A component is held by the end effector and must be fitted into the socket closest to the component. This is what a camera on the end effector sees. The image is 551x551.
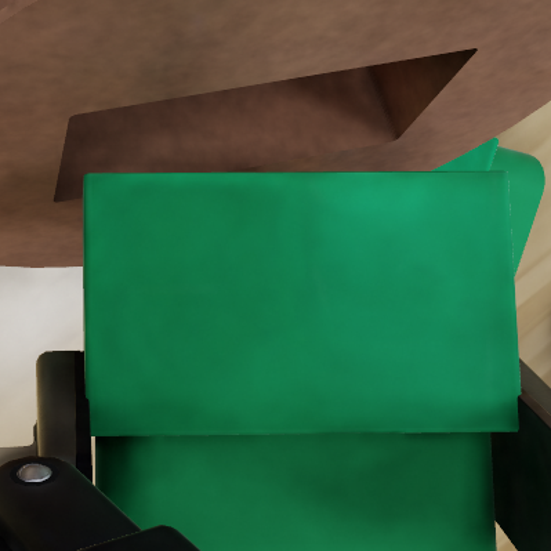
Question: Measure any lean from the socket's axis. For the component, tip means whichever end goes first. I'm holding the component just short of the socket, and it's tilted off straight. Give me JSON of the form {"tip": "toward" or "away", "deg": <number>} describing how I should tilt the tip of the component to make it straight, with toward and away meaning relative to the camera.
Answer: {"tip": "away", "deg": 9.3}

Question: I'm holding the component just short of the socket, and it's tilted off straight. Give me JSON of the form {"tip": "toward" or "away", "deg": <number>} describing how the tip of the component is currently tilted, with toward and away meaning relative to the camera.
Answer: {"tip": "toward", "deg": 9.3}

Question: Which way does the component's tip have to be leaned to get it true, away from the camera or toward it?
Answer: Away

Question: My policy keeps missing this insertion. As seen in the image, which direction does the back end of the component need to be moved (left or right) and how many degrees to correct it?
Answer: Right, 15.5 degrees

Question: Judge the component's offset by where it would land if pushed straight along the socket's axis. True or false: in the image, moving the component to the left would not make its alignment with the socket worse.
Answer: True

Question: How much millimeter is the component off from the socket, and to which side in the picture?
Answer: 1 mm to the right

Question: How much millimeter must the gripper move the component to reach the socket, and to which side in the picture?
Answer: 1 mm to the left
